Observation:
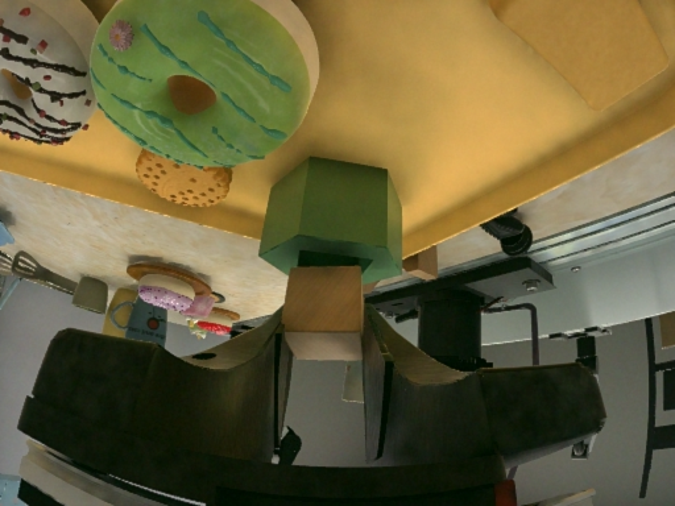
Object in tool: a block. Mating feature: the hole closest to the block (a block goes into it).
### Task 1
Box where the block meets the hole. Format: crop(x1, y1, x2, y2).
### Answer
crop(260, 230, 420, 390)
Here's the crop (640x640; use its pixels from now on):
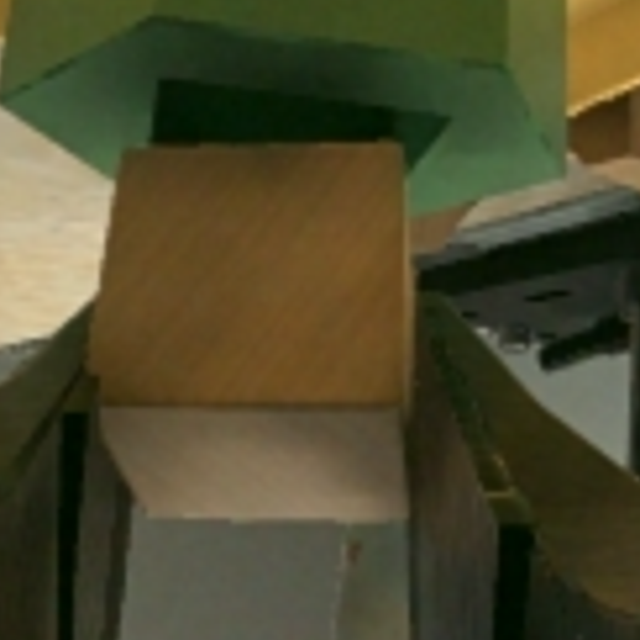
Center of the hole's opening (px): [286, 144]
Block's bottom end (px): [275, 222]
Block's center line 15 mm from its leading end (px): [266, 341]
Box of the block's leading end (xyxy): [118, 137, 413, 291]
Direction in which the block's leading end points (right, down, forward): [0.05, -0.77, 0.64]
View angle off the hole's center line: 71°
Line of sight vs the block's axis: 56°
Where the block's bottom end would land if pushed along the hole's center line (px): [283, 131]

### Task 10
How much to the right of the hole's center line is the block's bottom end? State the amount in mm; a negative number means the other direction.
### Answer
0

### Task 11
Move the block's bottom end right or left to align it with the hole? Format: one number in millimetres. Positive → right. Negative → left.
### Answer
0

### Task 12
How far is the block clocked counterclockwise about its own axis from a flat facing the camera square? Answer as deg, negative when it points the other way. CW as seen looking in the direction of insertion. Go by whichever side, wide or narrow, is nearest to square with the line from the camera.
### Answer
9

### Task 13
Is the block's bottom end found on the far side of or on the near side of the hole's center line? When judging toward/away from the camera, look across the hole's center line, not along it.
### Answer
Near side

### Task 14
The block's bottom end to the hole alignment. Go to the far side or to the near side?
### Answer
Far side

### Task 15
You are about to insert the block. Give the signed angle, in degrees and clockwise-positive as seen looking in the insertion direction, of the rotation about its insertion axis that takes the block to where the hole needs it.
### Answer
+16°

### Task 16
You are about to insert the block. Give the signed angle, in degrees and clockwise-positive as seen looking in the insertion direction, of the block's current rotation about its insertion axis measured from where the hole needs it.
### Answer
-16°

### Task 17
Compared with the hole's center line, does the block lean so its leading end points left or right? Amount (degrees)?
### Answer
1° left

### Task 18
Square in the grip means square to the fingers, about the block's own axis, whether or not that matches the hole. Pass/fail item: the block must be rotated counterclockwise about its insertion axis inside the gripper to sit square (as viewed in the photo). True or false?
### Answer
False

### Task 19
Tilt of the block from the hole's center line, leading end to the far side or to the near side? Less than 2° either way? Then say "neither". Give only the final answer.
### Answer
Far side

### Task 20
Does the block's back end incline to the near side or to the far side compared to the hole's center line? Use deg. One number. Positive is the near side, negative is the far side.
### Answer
18
